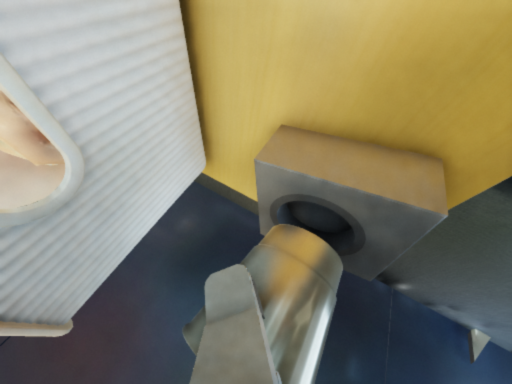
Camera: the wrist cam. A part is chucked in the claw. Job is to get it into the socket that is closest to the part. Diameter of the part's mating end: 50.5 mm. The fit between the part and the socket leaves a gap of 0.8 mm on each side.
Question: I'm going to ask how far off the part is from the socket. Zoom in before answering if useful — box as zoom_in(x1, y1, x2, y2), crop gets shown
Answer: zoom_in(200, 120, 440, 360)
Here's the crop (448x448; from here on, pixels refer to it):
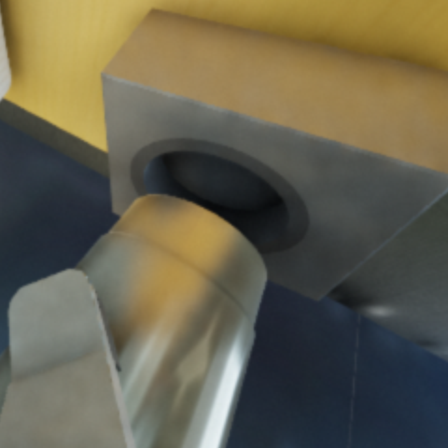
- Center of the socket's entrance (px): [209, 201]
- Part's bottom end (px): [195, 239]
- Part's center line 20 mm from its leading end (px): [167, 291]
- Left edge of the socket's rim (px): [143, 174]
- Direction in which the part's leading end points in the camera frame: [0.56, -0.67, 0.49]
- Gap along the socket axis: 16.2 mm
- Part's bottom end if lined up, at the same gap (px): [195, 239]
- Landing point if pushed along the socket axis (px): [210, 201]
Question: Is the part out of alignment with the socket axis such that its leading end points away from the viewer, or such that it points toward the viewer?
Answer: Toward
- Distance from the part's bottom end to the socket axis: 0.1 mm
